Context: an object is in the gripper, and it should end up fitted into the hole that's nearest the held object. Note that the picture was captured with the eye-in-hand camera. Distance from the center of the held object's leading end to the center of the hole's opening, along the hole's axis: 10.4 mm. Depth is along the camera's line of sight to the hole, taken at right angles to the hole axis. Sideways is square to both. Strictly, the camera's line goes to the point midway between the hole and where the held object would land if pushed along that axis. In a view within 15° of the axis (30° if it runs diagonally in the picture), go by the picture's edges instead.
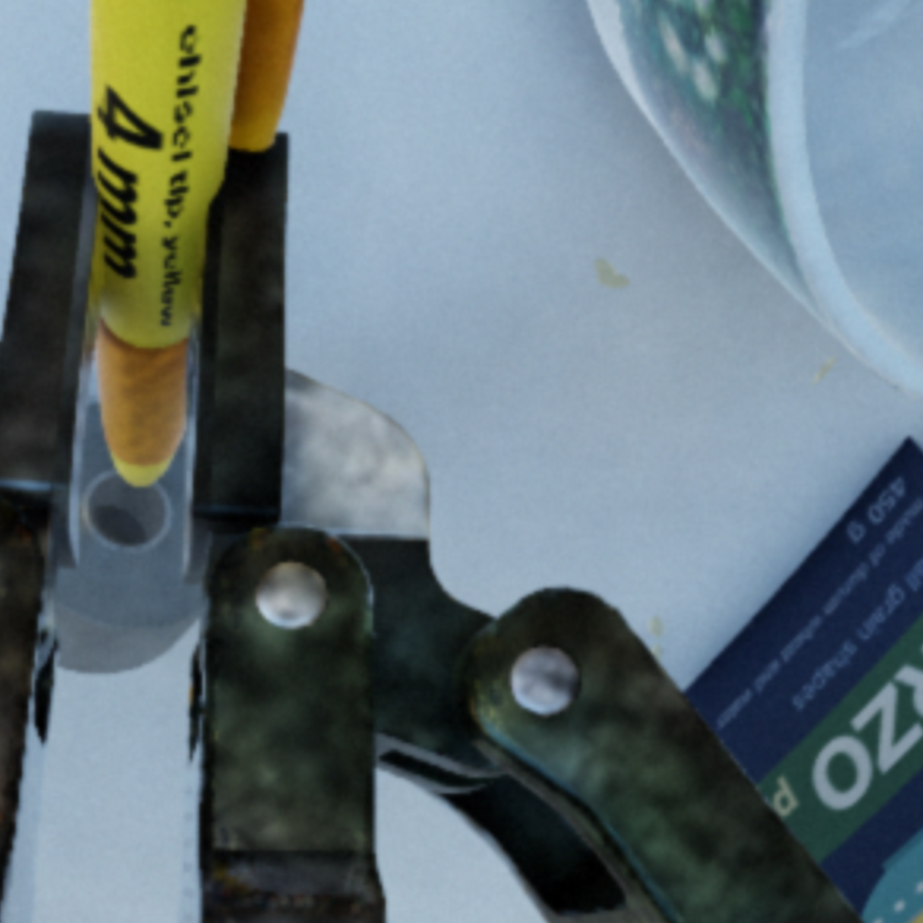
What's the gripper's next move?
Tilt the object's rear end 8.7 degrees to the right and 8.2 degrees further from the camera, pivoting on its leading end. Shift the object 0.0011 m to the right and 0.0014 m nearer to the camera. Then slide it straight in.
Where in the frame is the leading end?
[140, 471]
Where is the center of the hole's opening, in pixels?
[127, 509]
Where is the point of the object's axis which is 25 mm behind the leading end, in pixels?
[144, 399]
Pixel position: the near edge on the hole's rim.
[109, 541]
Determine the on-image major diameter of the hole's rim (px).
79
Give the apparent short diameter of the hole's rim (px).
70
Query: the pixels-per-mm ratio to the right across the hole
6.9
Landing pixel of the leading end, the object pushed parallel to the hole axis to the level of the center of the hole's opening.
[125, 498]
